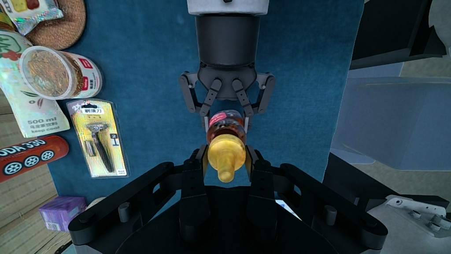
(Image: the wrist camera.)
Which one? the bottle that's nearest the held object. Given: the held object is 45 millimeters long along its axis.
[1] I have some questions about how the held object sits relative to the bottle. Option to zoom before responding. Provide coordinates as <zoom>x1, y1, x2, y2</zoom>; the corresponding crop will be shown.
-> <zoom>180, 100, 280, 200</zoom>
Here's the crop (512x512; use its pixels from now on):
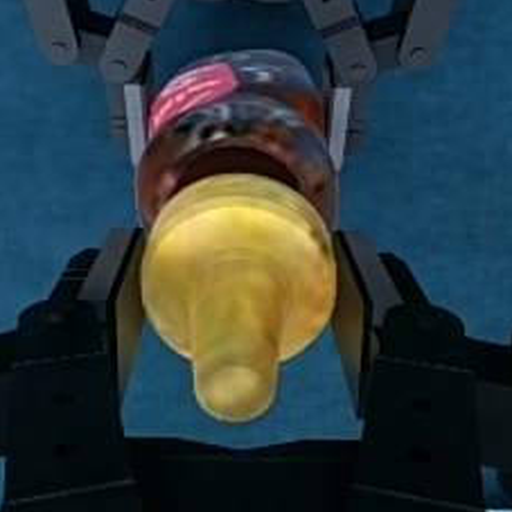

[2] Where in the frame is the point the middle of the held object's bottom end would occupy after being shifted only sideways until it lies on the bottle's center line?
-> x=236, y=257

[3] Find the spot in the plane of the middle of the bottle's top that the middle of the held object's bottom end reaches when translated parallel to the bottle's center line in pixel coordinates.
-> x=238, y=225

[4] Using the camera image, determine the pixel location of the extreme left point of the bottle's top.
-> x=163, y=224

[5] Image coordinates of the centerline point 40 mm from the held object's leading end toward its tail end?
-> x=236, y=365

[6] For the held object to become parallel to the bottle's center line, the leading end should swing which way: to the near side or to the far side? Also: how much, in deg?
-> far side, 3°

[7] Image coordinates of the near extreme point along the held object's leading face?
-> x=239, y=170

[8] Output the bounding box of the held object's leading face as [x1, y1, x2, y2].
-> [147, 171, 330, 336]

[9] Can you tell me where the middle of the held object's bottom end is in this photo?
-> x=238, y=257

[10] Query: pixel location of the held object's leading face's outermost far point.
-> x=238, y=337

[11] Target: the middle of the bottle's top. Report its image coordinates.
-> x=236, y=224

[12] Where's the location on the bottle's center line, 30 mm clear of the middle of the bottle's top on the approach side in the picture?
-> x=235, y=278

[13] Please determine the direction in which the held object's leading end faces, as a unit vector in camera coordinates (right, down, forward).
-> [0.02, -0.31, 0.95]
